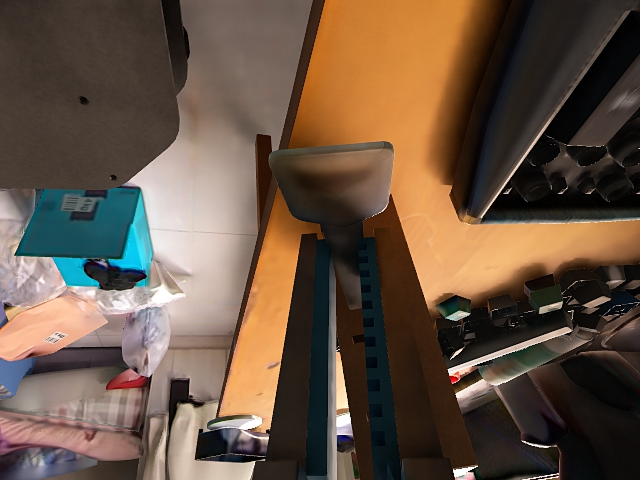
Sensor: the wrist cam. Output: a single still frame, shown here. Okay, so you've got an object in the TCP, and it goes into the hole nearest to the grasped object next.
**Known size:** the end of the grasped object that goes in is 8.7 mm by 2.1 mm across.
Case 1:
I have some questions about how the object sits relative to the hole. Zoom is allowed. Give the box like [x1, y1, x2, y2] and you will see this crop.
[300, 240, 450, 390]
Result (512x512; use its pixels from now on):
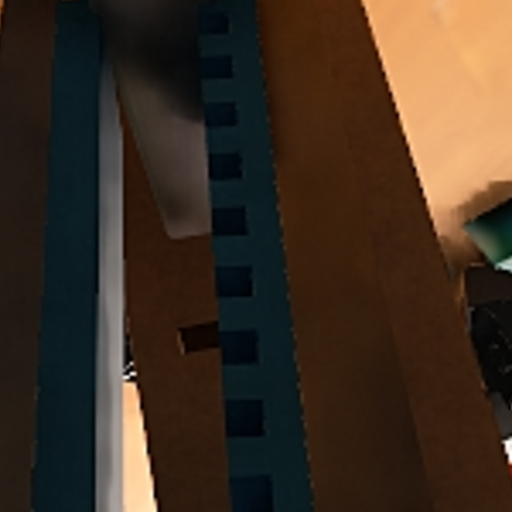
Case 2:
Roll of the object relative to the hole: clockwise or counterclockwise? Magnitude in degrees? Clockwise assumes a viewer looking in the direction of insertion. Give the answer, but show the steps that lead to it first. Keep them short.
Across its leading end, its midline runs from (167, 231) to (228, 226)
Matched to the hole, that would run from (167, 234) to (227, 223)
So it's rolled about 7° clockwise
So: Clockwise, 7 degrees
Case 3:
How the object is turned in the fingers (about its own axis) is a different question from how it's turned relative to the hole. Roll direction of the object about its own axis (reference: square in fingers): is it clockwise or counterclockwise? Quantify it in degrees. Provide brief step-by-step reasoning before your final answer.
Across its leading end, its midline runs from (167, 231) to (228, 226)
Square in the fingers, that would run from (167, 230) to (228, 226)
So it's rolled about 0°
So: 0 degrees
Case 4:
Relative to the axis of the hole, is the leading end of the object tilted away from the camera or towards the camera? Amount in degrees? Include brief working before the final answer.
If it were straight, the object would be seen about 25° from end-on
It's seen about 28° from end-on
Its tail end leans 28 - 25 = 3° away from the camera, so its leading end points towards the camera
So: Towards, 3 degrees
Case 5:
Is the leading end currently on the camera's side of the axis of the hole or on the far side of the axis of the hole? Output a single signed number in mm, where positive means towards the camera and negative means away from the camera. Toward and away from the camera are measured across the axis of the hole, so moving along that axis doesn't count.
-1.0
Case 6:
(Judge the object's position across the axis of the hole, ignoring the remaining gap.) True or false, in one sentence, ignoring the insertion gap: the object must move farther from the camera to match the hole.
False, it must not move farther from the camera.
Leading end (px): (197, 228)
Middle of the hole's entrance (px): (225, 332)
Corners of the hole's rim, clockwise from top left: (177, 328), (268, 311), (273, 337), (181, 354)
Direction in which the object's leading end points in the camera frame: [0.16, 0.61, 0.78]
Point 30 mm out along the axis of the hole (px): (200, 200)
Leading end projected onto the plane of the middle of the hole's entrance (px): (216, 324)
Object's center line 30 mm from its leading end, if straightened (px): (160, 41)
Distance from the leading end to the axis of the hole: 1.2 mm
